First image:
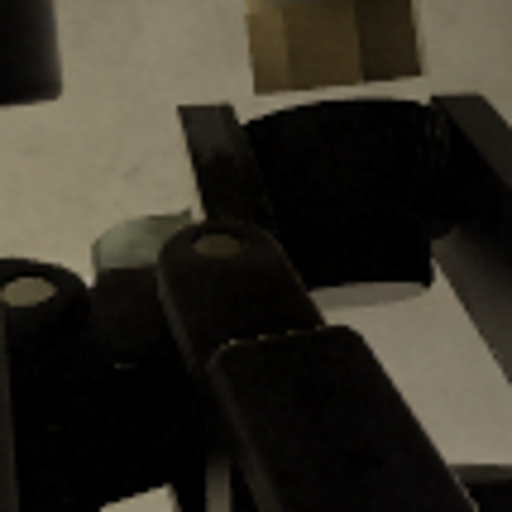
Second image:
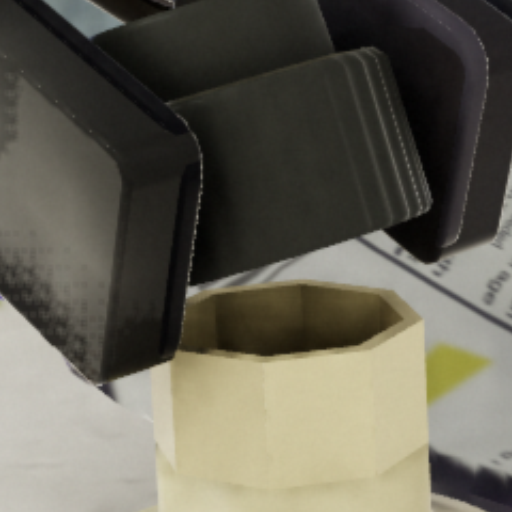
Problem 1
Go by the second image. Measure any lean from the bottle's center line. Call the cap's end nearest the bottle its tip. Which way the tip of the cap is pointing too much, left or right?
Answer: It points too much to the right.
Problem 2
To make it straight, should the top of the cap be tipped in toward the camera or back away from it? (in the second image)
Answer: It should be tipped 13.3 degrees in toward the camera.
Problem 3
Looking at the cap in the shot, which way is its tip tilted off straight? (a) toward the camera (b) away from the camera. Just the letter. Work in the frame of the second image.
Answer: a
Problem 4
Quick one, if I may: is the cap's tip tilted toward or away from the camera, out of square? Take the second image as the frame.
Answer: Toward
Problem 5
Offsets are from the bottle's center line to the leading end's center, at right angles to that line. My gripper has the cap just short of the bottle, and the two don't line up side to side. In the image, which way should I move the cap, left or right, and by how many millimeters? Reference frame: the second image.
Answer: Right, 1.0 mm
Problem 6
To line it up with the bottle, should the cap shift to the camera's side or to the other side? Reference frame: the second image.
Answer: the other side
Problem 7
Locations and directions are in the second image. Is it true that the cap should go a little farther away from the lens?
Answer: Yes
